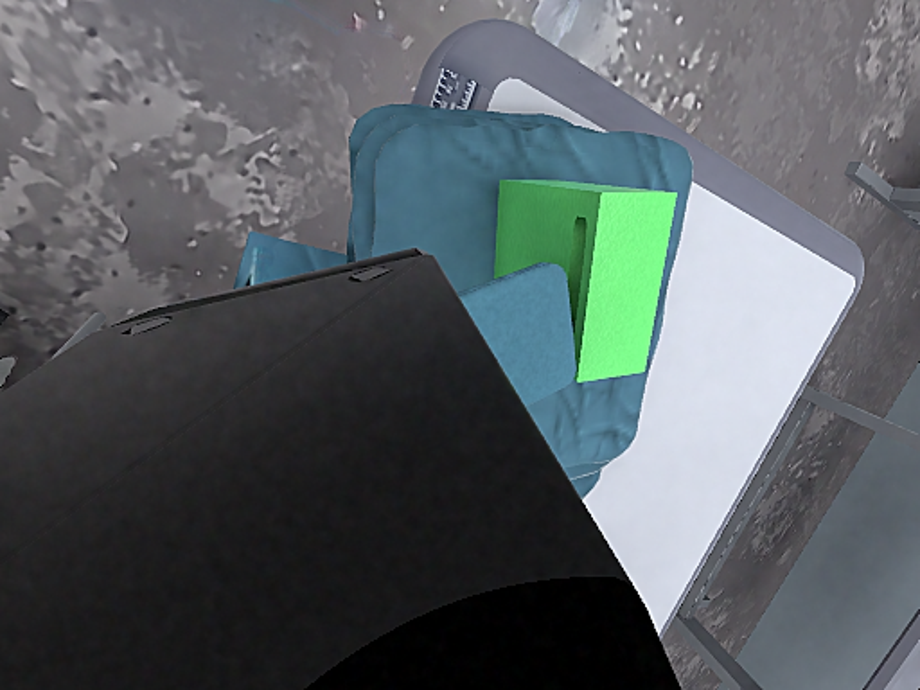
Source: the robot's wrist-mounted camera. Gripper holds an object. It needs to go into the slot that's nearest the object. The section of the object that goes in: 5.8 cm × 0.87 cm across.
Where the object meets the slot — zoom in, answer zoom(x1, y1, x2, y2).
zoom(380, 100, 710, 430)
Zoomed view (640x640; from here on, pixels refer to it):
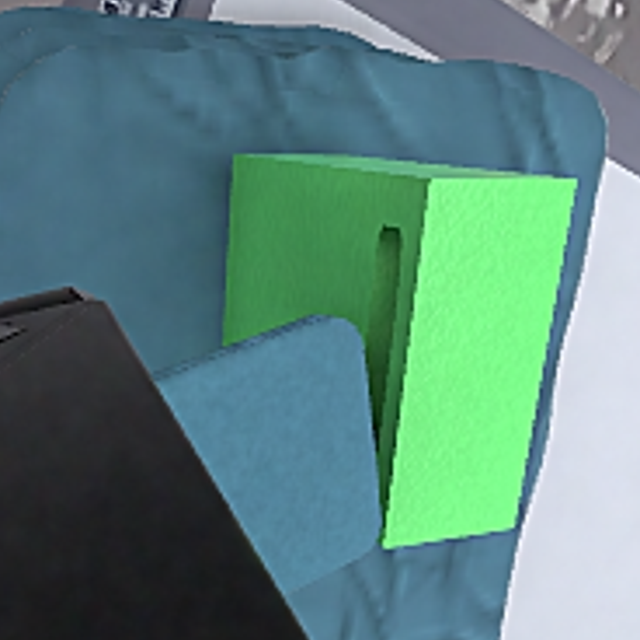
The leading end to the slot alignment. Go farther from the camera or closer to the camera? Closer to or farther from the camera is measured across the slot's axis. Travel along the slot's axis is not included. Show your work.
Leading end at [362, 431], slot at [376, 358]
Gap along the axis ≈ 8.9 mm
Pushed straight in, it lands at [396, 427]
Its miss has a component of 14.1 px closer to the camera
Scale that way ≈ 2.53 px/mm
Offset = 14.1 / 2.53 = 5.6 mm
Final answer: Farther
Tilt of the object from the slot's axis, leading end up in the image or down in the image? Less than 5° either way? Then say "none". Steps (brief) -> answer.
Leading end at [362, 431]
30 mm back along its center line: [254, 478]
If it were straight, that would be at [243, 443]
The difference has a component of 35.2 px down in the image
At about 4.7 px/mm, that's 35.2 / 4.7 = 7.5 mm
Its rear end leans asin(7.5 / 30) = 14° that way, so its leading end points up in the image
Final answer: Up
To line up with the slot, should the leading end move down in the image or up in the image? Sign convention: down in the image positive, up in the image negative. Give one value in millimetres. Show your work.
Leading end at [362, 431], slot at [376, 358]
Gap along the axis ≈ 8.9 mm
Pushed straight in, it lands at [396, 427]
Its miss has a component of 70.4 px down in the image
Scale that way ≈ 4.37 px/mm
Offset = 70.4 / 4.37 = 16.1 mm
Final answer: -16.1
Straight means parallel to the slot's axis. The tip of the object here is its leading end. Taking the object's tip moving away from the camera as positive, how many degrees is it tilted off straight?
4°
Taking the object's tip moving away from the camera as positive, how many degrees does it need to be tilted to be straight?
-4°
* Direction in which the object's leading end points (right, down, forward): [0.86, -0.35, 0.38]
